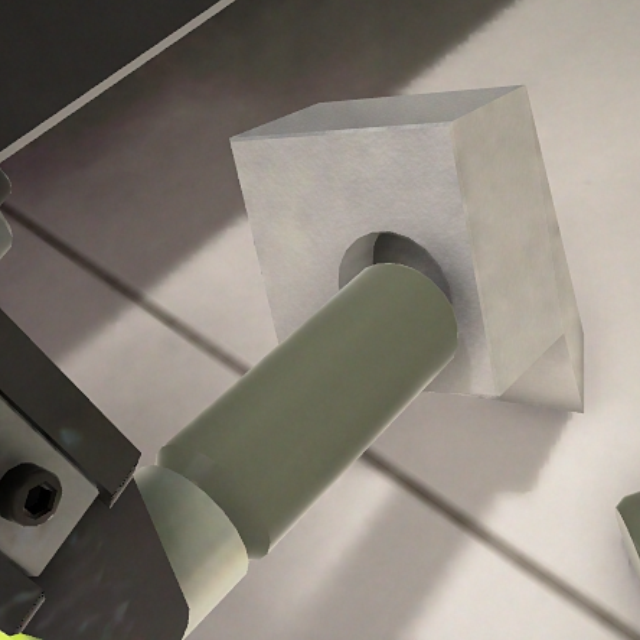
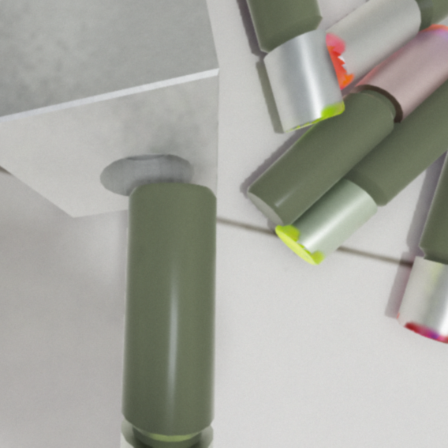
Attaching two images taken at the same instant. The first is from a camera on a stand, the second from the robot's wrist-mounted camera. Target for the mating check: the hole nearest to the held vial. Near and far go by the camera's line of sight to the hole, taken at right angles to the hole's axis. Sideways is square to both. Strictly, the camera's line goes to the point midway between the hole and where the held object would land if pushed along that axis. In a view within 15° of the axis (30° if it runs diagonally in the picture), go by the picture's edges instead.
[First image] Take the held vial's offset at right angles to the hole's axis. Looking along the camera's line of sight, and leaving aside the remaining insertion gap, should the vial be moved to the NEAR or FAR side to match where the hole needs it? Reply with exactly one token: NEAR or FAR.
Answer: FAR
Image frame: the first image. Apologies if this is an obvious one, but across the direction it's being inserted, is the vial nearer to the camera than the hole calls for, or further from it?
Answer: nearer
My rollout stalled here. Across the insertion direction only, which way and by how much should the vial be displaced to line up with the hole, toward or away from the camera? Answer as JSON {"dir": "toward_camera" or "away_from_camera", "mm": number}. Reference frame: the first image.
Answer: {"dir": "away_from_camera", "mm": 3.9}
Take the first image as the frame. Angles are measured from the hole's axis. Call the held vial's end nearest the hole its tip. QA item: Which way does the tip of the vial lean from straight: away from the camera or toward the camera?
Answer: The tip leans 14° toward the camera.
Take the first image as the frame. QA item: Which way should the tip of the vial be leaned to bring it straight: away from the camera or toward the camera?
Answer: The tip should be leaned 14° away from the camera.
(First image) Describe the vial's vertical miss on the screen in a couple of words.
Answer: Too far down
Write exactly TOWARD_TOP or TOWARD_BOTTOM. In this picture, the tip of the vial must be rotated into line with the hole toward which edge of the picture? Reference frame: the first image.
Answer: TOWARD_BOTTOM
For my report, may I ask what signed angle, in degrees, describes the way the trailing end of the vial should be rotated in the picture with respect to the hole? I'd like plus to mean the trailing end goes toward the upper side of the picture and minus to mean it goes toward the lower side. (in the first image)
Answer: +6°
